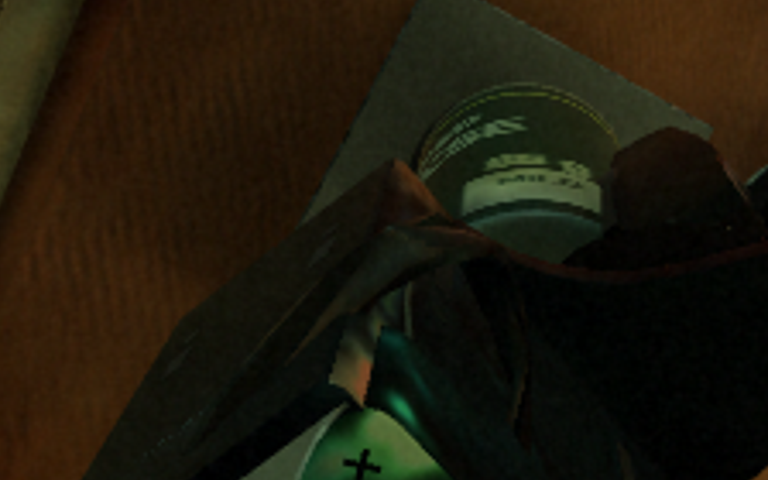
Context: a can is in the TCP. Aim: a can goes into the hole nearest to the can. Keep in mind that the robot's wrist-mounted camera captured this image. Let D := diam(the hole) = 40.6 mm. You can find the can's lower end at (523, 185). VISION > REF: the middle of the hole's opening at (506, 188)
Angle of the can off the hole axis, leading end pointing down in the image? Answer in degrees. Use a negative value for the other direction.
-13.6
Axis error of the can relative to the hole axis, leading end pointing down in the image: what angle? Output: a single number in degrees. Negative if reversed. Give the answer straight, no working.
-13.6
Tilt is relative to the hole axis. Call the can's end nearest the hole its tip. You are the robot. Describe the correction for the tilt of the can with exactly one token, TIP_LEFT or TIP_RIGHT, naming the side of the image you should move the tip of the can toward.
TIP_LEFT
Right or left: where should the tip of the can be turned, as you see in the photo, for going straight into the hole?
left
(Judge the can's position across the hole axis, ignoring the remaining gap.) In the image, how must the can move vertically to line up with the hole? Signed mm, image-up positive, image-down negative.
-2 mm
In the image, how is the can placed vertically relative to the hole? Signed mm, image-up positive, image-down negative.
+2 mm
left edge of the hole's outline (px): (407, 189)
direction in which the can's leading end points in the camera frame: [-0.12, -0.31, 0.94]
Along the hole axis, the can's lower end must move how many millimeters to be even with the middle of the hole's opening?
Hard to tell when looking along the axis: probably 10 to 37 mm. A look from the side would settle it.
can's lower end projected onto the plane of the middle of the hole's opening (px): (510, 178)
